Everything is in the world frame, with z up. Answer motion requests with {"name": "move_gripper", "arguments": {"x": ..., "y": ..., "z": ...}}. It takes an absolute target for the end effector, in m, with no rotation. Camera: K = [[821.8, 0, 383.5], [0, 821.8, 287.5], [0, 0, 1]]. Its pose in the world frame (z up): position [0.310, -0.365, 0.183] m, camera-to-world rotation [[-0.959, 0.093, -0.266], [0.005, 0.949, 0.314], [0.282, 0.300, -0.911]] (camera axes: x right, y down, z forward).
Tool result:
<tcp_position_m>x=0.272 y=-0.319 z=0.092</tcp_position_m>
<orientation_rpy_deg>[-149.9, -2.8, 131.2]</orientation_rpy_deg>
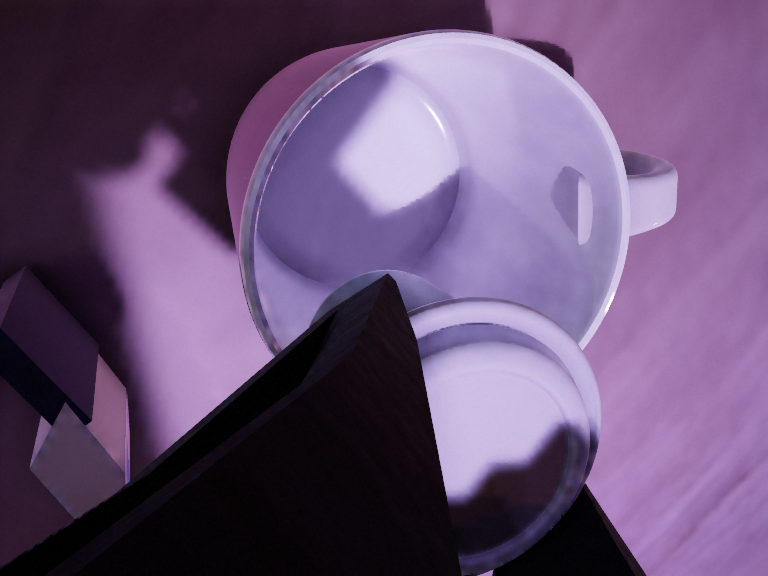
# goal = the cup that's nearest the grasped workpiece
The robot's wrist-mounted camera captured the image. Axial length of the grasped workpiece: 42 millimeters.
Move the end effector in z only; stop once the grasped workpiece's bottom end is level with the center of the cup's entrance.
{"name": "move_gripper", "arguments": {"x": 0.272, "y": -0.319, "z": 0.070}}
